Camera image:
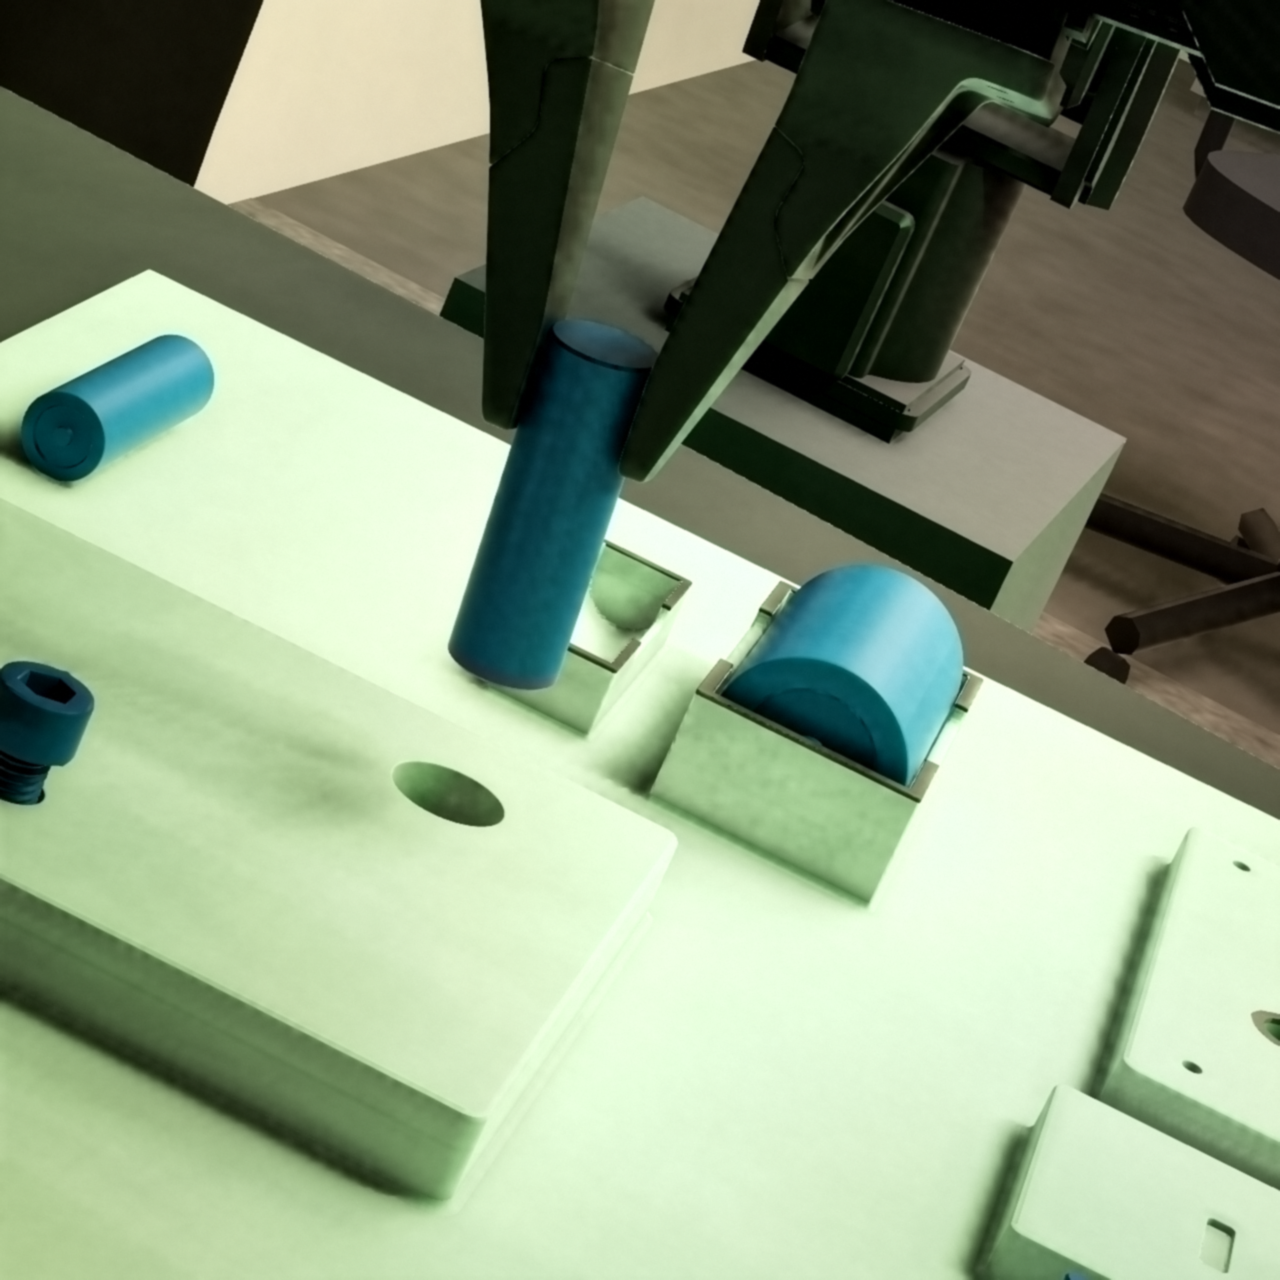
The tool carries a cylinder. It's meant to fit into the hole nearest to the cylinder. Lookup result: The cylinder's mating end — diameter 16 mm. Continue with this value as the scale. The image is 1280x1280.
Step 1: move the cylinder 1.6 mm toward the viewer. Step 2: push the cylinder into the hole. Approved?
No. Tilt the cylinder's tail end 5° to the right and 2° away from the viewer, pivoting on its lower end. Then make that move, and slide it straight in.
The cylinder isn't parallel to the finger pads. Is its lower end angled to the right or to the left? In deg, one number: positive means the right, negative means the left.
0
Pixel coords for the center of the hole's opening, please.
(448, 793)
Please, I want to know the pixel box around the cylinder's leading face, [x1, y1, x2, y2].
[446, 636, 556, 693]
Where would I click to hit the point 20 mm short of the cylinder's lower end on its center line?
(543, 537)
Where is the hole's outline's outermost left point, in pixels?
(393, 769)
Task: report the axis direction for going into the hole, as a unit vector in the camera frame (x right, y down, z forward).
[-0.38, 0.86, 0.35]
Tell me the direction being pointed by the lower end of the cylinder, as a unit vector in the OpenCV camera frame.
[-0.30, 0.87, 0.39]
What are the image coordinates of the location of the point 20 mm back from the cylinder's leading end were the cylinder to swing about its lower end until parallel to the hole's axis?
(555, 540)
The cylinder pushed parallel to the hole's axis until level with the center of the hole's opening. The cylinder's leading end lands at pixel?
(448, 787)
